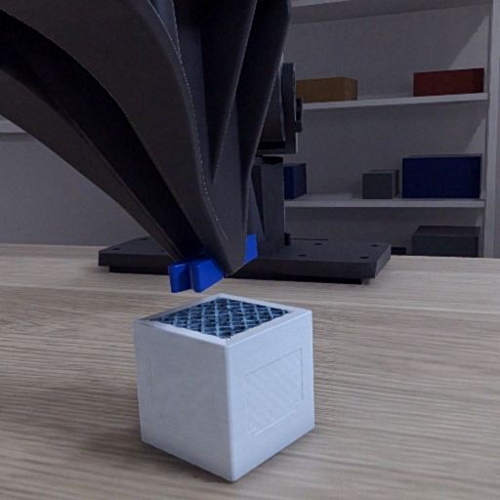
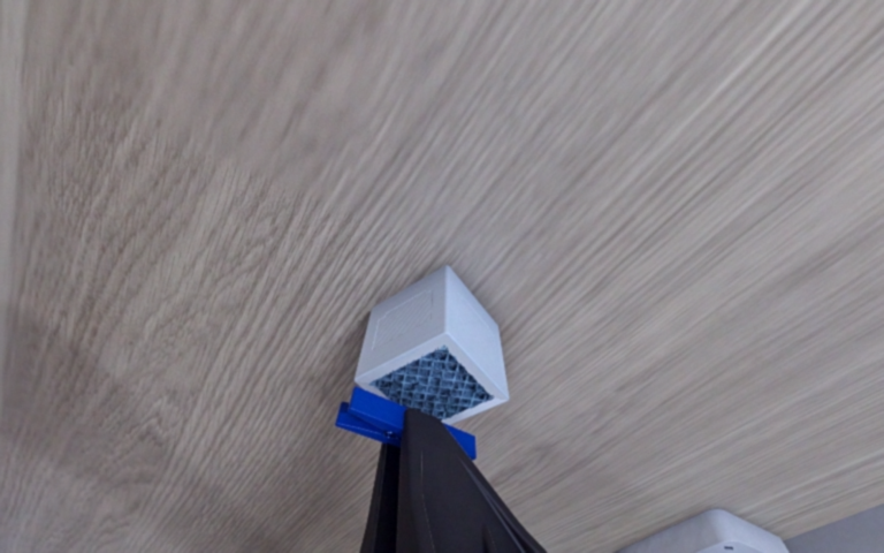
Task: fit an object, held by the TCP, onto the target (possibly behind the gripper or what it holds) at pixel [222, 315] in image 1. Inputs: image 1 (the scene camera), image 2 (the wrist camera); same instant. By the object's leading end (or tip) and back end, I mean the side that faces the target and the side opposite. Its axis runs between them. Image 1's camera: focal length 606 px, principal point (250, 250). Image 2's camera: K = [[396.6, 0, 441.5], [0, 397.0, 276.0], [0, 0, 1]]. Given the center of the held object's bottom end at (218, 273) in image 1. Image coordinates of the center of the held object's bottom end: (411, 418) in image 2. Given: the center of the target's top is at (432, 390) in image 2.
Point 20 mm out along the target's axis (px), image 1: (219, 250)
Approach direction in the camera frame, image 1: [0.04, 0.98, 0.18]
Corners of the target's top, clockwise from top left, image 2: (351, 380), (447, 330), (511, 400), (421, 438)
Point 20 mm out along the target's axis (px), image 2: (430, 443)
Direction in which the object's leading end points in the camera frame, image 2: [0.02, -0.61, 0.79]
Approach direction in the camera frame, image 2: [0.01, -0.56, 0.83]
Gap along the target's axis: 11.6 mm
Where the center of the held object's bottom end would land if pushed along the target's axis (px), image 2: (414, 389)
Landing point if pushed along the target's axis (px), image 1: (220, 310)

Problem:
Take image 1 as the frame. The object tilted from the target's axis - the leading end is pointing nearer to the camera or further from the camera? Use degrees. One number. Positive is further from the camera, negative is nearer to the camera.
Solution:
0

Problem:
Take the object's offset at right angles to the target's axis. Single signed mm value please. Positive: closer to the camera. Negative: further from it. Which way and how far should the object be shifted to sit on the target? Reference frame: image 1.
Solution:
6.3

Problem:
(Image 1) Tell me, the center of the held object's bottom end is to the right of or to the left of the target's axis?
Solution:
Left

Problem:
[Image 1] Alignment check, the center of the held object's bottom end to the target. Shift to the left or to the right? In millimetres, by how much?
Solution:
Right, 0.7 mm

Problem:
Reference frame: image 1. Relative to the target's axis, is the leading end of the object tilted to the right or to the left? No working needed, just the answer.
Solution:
Right
